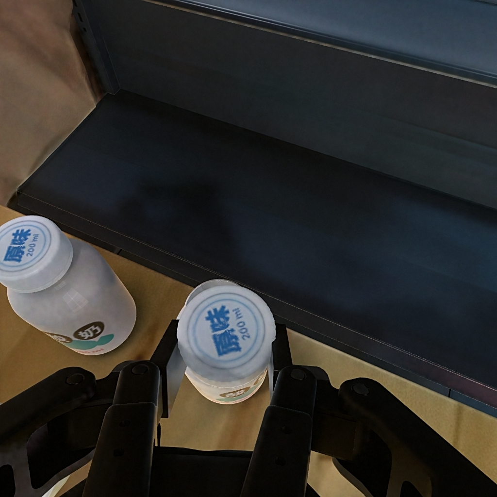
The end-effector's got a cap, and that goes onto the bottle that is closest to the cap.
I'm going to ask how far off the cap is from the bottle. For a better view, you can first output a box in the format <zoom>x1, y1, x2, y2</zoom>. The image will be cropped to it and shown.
<zoom>90, 190, 370, 470</zoom>
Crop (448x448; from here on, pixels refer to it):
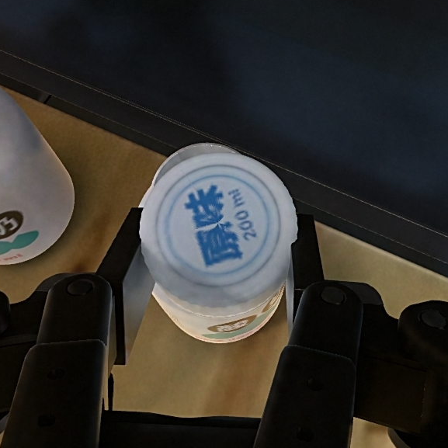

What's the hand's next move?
Shift the cap 2.1 mm to the left and 18.2 mm away from the viewer. Then guide it straight on.

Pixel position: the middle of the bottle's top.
[205, 192]

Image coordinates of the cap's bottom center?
[221, 241]

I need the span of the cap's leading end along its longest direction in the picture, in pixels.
149

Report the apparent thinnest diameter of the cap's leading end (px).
145

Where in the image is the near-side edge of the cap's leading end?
[236, 317]

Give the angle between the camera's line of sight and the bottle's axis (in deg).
20

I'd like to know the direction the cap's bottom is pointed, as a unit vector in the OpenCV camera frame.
[0.01, 0.49, 0.87]

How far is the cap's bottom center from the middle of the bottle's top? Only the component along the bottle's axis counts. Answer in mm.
10.2 mm

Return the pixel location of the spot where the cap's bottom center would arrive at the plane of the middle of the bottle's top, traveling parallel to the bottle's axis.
[223, 250]
